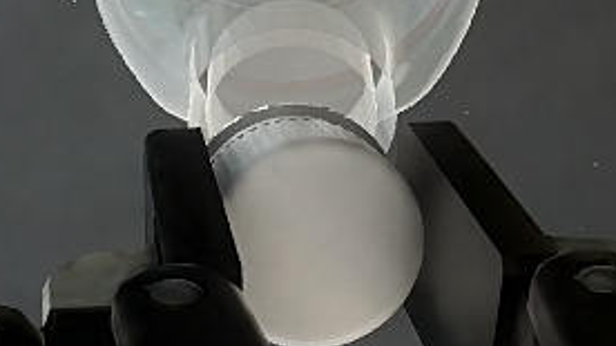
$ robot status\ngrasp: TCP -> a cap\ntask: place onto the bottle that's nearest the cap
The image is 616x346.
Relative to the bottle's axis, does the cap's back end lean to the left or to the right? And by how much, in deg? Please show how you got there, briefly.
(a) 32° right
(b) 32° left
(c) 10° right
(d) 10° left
Leading end at (288, 209)
10 mm back along its center line: (304, 231)
If it were straight, that would be at (289, 256)
The difference has a component of 15.2 px to the right
At about 8.61 px/mm, that's 15.2 / 8.61 = 1.8 mm
Its back end leans asin(1.8 / 10) = 10° that way, so its leading end points to the left
Answer: c
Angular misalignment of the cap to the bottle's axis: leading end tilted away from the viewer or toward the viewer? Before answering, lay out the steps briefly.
Leading end at (288, 209)
10 mm back along its center line: (304, 231)
If it were straight, that would be at (289, 256)
The difference has a component of 21.3 px toward the viewer
At about 6.87 px/mm, that's 21.3 / 6.87 = 3.1 mm
Its back end leans asin(3.1 / 10) = 18° that way, so its leading end points away from the viewer
Answer: away
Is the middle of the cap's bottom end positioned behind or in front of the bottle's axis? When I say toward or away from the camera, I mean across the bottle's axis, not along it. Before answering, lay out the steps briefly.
Leading end at (288, 209), bottle at (291, 119)
Gap along the axis ≈ 13.7 mm
Pushed straight on, it lands at (286, 151)
Its miss has a component of 31.5 px away from the viewer
Scale that way ≈ 6.45 px/mm
Offset = 31.5 / 6.45 = 4.9 mm
Answer: behind
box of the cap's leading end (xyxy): [179, 102, 397, 312]
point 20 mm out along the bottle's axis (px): (294, 205)
